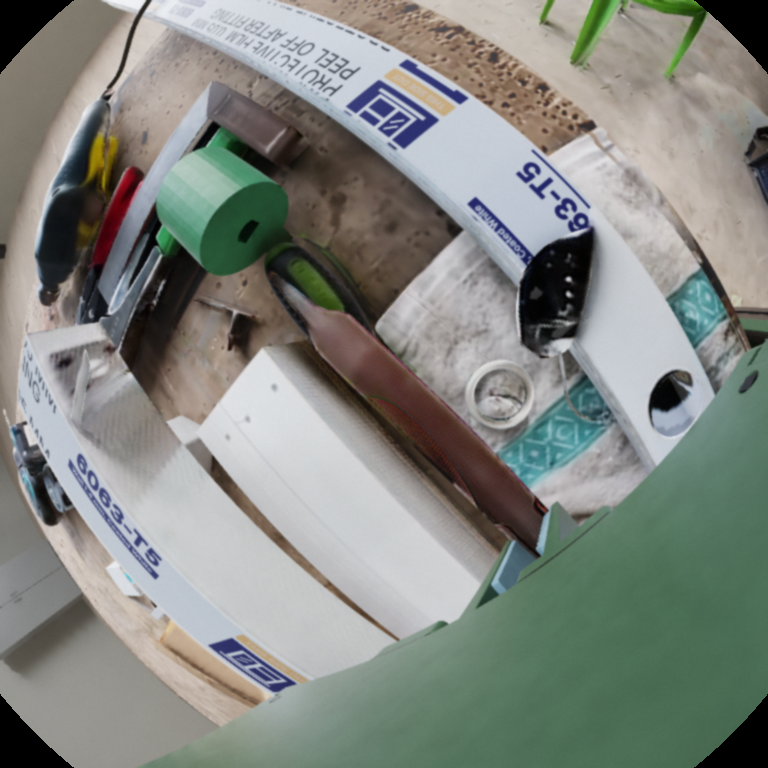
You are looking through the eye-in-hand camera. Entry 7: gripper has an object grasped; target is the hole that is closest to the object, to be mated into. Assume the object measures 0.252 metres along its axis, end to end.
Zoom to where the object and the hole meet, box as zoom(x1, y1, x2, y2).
zoom(210, 190, 340, 320)
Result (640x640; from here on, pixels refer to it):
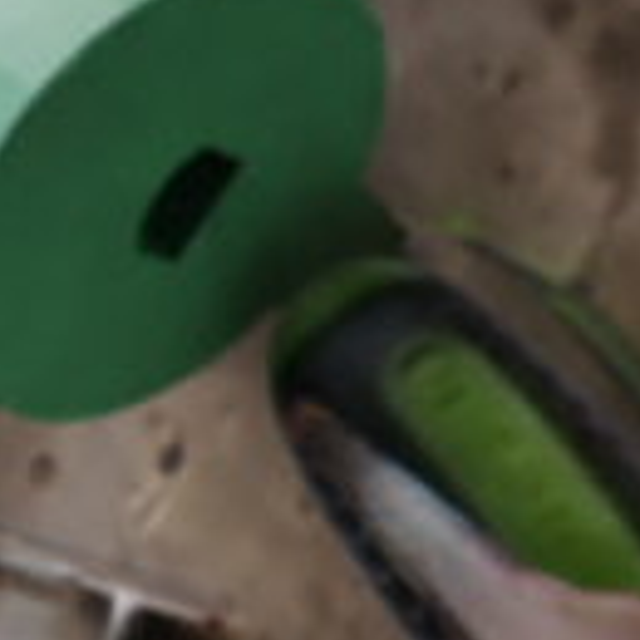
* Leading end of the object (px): (294, 407)
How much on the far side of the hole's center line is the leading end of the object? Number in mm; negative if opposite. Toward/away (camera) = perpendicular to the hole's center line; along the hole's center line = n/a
-1
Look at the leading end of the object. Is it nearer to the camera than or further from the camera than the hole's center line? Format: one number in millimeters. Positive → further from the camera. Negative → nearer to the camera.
-1
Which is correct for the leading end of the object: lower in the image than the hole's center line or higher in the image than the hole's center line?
Lower
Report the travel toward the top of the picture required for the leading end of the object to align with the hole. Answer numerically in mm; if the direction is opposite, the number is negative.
8
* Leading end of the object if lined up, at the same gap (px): (351, 349)
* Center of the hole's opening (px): (183, 203)
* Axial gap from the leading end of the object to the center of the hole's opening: 29 mm
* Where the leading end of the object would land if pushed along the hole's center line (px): (128, 258)
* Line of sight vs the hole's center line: 53.1 degrees
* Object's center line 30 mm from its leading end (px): (475, 587)
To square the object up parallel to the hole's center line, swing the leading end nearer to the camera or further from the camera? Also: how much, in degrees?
Nearer, 7.7 degrees
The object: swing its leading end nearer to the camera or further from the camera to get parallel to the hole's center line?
Nearer
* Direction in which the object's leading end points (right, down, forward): [-0.70, -0.69, 0.18]
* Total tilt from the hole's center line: 7.9 degrees
